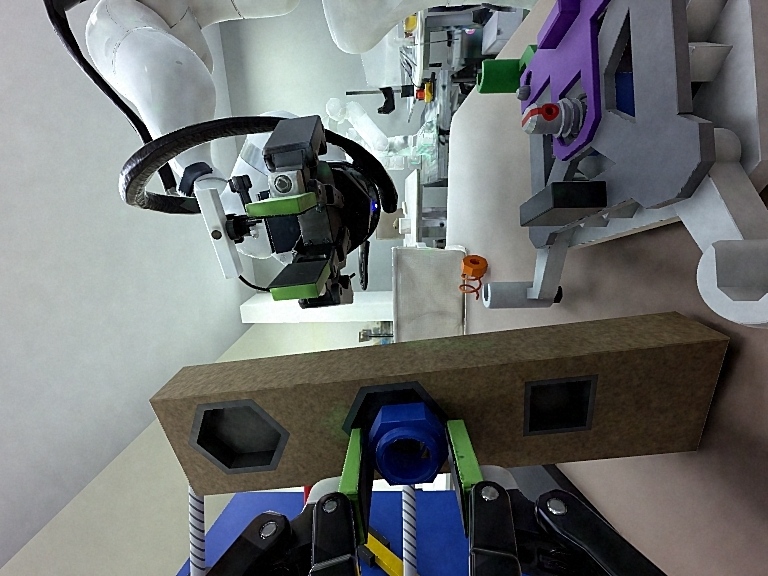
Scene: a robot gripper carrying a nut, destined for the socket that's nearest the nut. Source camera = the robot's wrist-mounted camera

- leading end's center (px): (406, 434)
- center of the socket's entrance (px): (394, 423)
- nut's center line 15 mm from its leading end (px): (407, 458)
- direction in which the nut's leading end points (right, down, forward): [0.04, -0.24, 0.97]
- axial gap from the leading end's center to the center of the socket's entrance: 4.8 mm
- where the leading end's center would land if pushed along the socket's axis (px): (405, 427)
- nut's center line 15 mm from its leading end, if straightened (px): (408, 461)
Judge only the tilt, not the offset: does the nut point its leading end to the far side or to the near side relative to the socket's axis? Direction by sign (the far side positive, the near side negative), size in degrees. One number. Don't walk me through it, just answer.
7
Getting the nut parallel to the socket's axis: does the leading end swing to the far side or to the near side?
near side
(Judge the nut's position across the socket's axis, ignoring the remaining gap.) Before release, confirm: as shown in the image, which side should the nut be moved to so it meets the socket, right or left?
Left
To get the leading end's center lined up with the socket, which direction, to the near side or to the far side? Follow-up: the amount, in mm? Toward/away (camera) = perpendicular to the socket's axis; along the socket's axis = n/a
near side, 2.8 mm
